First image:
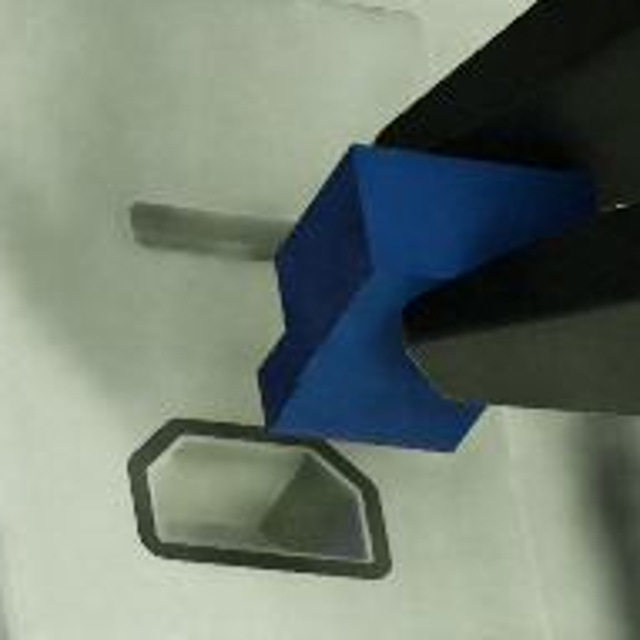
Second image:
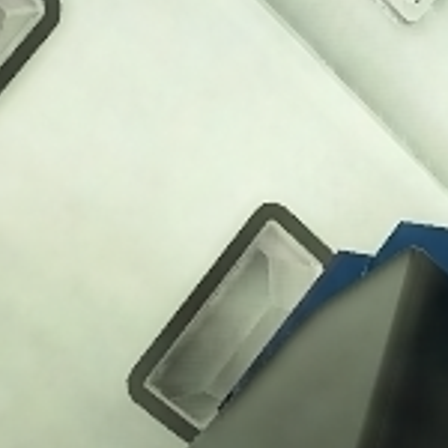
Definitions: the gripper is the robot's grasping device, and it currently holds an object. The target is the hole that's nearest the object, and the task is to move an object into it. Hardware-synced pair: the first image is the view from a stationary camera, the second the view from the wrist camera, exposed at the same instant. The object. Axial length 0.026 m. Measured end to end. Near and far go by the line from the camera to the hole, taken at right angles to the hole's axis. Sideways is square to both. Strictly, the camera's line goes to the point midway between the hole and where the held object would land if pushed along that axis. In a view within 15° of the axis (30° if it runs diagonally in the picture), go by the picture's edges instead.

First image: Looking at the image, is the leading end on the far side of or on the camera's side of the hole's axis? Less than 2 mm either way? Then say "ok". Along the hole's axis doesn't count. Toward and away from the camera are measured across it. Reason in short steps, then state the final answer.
The first image: leading end at [353, 402], hole at [257, 496]
The second image: leading end at [312, 357], hole at [249, 335]
Let g be the gap along the axis, d the offset away from the first image's camera, and s the offset to the right in the first image
s ≈ 2.0 mm
In the first image it looks 10.7 mm out along the axis: 0.67 g + 0.75 d = 10.7
In the second image it looks -0.1 mm across the axis (down is positive): 0.83 d + 0.56 s = -0.1
Solving: g = 17.6 mm, d = -1.5 mm
=> ok

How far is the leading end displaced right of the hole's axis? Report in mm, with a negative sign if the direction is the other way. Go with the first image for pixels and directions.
+2.0

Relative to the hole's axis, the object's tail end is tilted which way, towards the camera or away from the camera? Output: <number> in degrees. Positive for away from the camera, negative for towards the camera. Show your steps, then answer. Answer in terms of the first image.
If it were straight, the object would be seen about 43° from end-on
It's seen about 42° from end-on
Its tail end leans 43 - 42 = 1° towards the camera, so its leading end points away from the camera
=> -1
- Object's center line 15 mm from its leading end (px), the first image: [427, 299]
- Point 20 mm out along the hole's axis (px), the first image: [351, 362]
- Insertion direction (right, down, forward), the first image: [-0.39, 0.59, 0.71]
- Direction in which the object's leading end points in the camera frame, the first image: [-0.39, 0.58, 0.72]
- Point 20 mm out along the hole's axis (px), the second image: [349, 372]
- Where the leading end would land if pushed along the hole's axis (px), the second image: [227, 326]
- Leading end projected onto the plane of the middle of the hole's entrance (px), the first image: [269, 520]

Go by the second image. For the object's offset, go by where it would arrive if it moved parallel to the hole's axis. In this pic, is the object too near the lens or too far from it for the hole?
Too near

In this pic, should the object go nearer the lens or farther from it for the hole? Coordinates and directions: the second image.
Farther
